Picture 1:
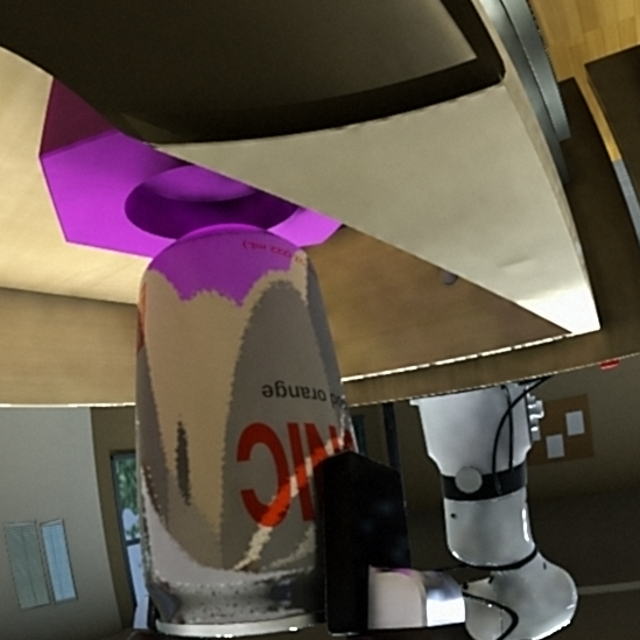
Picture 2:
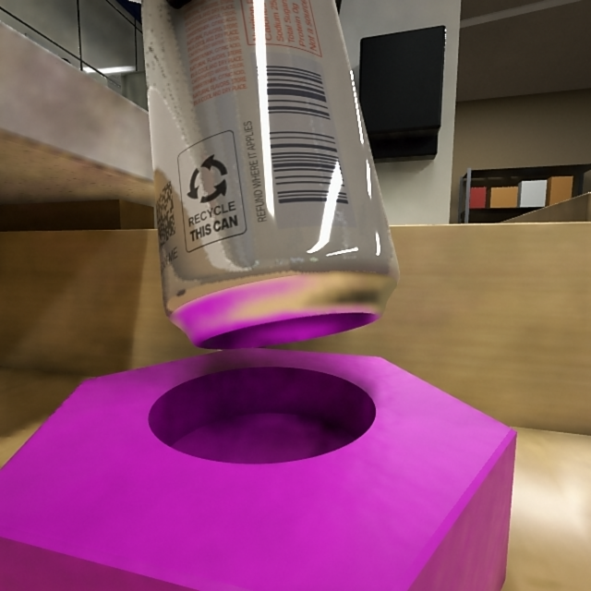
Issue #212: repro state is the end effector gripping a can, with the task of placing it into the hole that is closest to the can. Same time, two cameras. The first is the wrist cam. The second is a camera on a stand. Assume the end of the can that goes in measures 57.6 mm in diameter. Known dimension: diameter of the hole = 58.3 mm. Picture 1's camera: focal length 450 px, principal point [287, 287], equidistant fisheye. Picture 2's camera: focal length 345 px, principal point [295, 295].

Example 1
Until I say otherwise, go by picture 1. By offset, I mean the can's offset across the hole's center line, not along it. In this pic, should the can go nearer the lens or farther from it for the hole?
Nearer

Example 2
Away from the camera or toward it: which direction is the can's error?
Away from the camera.

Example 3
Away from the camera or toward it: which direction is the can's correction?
Toward the camera.

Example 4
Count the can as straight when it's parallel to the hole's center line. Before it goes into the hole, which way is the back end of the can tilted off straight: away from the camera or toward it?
The back end is tilted 22° toward the camera.

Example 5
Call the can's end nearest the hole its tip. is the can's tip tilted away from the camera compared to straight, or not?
yes

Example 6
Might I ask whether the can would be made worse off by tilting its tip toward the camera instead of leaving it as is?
No

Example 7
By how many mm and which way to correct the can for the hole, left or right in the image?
3.3 mm left
